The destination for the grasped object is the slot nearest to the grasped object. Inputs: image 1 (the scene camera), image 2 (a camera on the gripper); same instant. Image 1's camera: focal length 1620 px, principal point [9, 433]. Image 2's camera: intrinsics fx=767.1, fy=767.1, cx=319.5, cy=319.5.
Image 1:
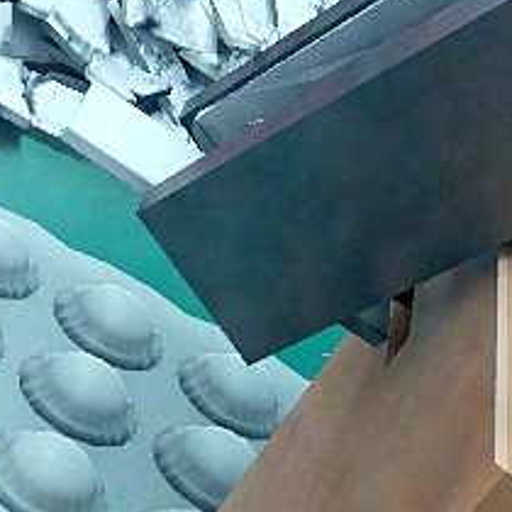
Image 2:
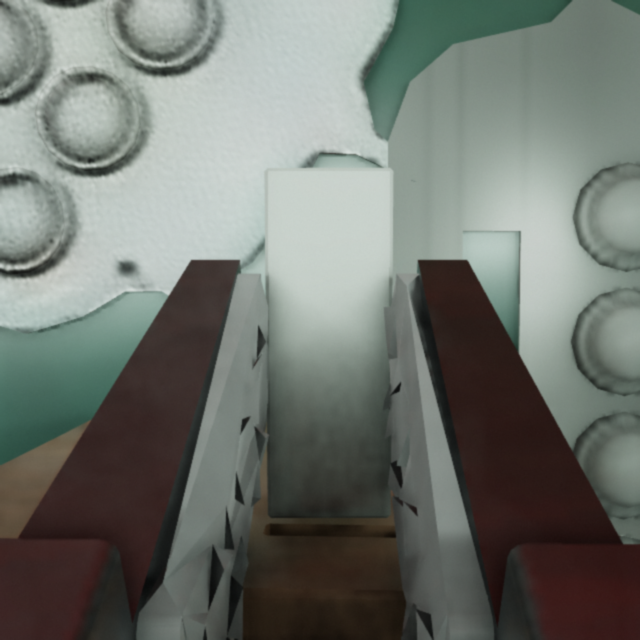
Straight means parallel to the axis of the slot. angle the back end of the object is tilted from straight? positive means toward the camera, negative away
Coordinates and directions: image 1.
+3°

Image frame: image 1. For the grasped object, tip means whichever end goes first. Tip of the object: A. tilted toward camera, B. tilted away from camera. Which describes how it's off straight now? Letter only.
B

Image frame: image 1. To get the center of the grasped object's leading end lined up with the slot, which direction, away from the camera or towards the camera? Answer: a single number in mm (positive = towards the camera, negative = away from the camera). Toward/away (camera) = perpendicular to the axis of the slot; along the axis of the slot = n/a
-0.6

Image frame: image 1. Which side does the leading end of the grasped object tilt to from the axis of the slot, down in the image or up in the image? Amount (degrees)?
down, 4°

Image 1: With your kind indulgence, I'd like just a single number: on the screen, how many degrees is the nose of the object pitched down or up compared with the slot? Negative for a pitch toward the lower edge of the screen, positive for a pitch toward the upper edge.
-4°
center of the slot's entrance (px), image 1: [401, 316]
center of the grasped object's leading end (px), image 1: [386, 314]
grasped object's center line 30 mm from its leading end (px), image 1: [97, 121]
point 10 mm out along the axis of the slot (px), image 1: [301, 259]
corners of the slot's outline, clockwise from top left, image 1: [417, 266], [409, 337], [384, 370], [394, 297]
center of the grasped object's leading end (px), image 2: [329, 515]
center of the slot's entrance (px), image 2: [336, 530]
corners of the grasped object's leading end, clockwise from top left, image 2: [268, 512], [389, 512], [390, 518], [267, 518]
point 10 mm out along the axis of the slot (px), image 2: [337, 423]
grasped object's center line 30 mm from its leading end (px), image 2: [328, 191]
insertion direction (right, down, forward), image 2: [-0.01, 1.00, 0.03]
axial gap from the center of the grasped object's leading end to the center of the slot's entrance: 1.3 mm
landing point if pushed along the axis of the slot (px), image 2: [328, 529]
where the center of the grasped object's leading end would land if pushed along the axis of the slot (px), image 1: [399, 322]
